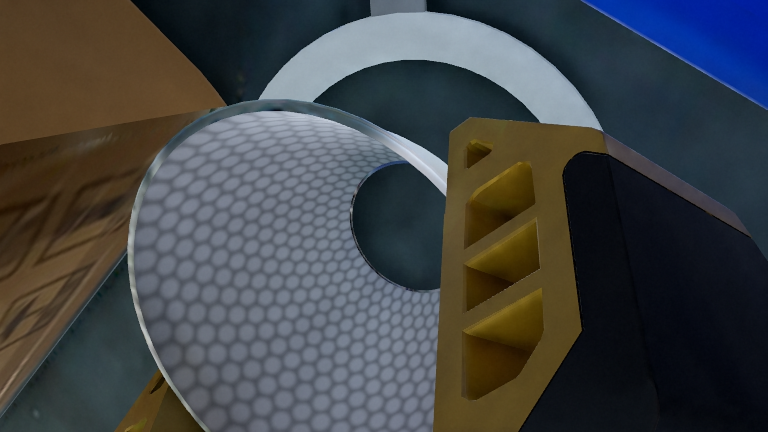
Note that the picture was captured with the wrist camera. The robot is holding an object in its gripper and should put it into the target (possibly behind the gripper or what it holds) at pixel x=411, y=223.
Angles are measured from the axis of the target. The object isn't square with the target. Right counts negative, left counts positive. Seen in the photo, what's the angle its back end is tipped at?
6°

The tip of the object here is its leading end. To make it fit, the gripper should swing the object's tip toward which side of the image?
Left

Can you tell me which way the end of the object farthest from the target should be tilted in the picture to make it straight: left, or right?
Right

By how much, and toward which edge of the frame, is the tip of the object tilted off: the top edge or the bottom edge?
7° toward the top edge

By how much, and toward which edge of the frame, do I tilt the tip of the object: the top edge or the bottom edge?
7° toward the bottom edge

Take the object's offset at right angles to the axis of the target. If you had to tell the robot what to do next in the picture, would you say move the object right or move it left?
I'd say move it left.

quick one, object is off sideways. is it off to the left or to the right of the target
to the right

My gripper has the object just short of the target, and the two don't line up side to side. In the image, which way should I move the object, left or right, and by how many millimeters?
Left, 1.2 mm
